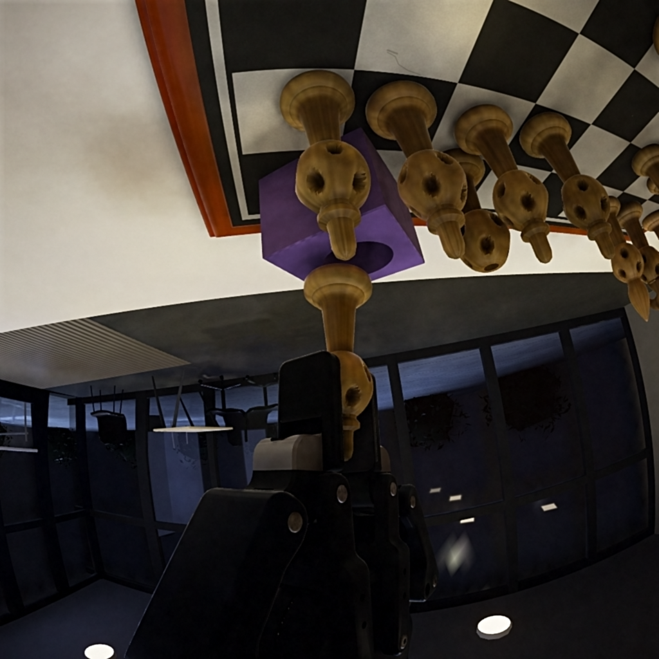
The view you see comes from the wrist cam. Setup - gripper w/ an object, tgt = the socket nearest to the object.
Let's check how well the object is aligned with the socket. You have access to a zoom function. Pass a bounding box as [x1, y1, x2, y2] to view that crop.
[210, 200, 440, 430]
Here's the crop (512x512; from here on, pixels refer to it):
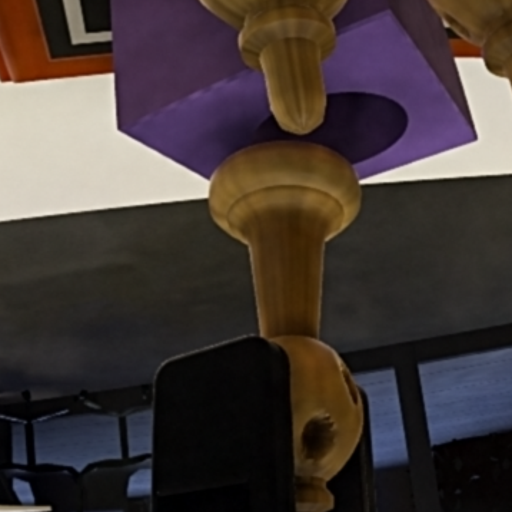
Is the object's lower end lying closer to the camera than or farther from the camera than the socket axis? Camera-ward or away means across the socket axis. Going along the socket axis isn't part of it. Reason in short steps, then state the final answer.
Leading end at (284, 183), socket at (330, 135)
Gap along the axis ≈ 9.7 mm
Pushed straight in, it lands at (276, 136)
Its miss has a component of 8.1 px closer to the camera
Scale that way ≈ 2.52 px/mm
Offset = 8.1 / 2.52 = 3.2 mm
Answer: Closer
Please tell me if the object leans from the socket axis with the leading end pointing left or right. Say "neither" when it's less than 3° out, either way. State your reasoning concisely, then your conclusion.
Leading end at (284, 183)
30 mm back along its center line: (290, 338)
If it were straight, that would be at (310, 344)
The difference has a component of 17.6 px left
At about 6.07 px/mm, that's 17.6 / 6.07 = 2.9 mm
Its back end leans asin(2.9 / 30) = 6° that way, so its leading end points right
Answer: Right
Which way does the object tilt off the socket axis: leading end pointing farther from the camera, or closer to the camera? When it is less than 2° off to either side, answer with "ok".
Farther
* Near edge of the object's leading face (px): (274, 138)
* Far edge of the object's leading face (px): (292, 221)
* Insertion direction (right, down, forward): [-0.14, -0.95, 0.29]
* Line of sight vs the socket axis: 62°
